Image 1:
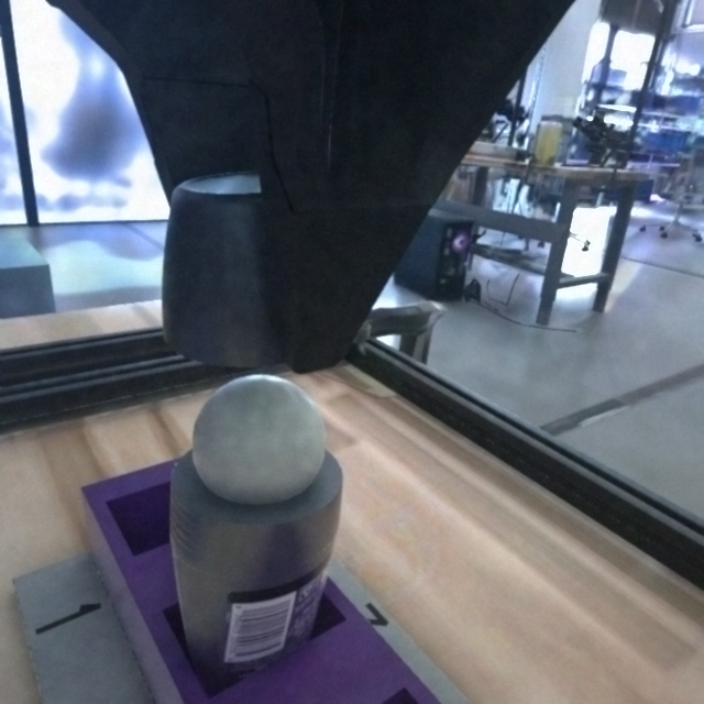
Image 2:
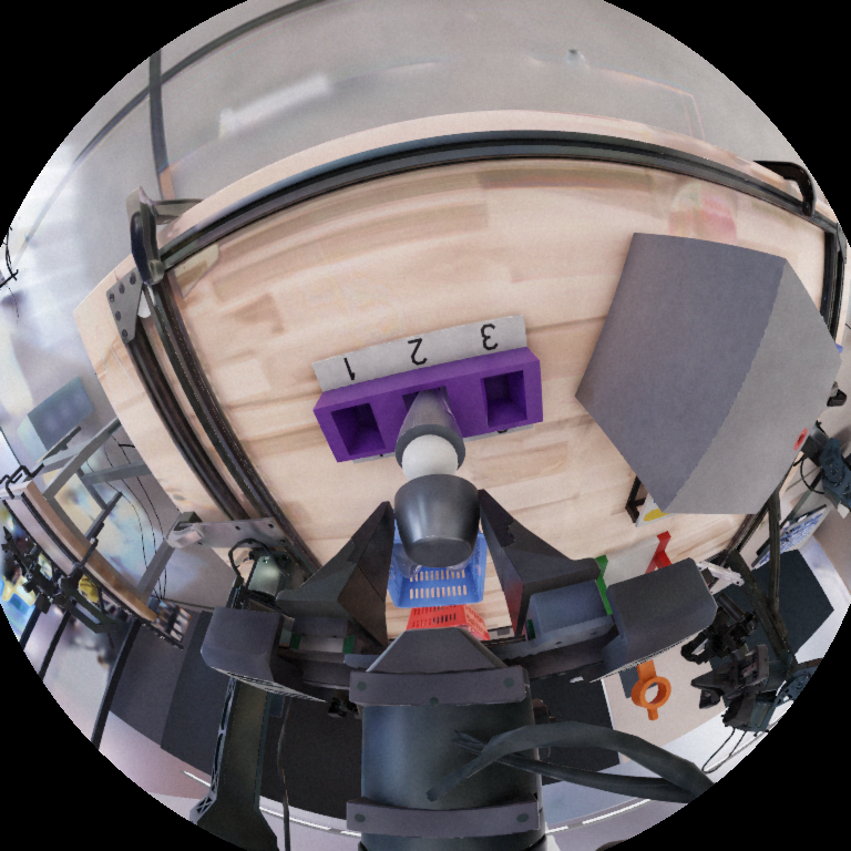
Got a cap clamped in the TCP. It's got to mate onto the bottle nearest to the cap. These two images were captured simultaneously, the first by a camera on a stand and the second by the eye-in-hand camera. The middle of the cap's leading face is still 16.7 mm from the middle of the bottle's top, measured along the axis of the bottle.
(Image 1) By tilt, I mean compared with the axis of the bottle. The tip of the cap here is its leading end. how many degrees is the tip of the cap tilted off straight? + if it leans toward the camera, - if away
-2°

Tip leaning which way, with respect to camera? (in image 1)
Away from the camera.

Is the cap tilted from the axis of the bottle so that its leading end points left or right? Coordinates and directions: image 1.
Right

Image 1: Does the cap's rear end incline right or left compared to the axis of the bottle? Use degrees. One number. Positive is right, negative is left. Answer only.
-6

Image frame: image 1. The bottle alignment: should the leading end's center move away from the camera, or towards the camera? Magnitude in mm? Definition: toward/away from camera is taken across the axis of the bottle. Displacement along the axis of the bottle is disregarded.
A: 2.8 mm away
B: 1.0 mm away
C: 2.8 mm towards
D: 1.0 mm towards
A

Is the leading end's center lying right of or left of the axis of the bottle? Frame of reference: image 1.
Right

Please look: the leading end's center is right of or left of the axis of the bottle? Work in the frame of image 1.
Right
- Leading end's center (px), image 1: (266, 322)
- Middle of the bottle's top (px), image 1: (260, 382)
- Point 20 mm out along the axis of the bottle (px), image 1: (261, 304)
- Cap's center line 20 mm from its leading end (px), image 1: (257, 235)
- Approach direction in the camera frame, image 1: [-0.08, 0.92, 0.39]
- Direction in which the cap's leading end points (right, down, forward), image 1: [0.02, 0.90, 0.44]
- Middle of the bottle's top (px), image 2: (430, 481)
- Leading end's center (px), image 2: (437, 502)
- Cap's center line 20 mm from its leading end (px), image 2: (439, 534)
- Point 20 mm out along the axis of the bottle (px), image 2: (431, 507)
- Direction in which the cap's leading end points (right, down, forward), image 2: [-0.03, -0.62, 0.78]
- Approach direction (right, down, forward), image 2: [-0.01, -0.53, 0.85]
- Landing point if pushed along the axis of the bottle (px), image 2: (435, 480)
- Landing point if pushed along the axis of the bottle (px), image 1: (265, 387)
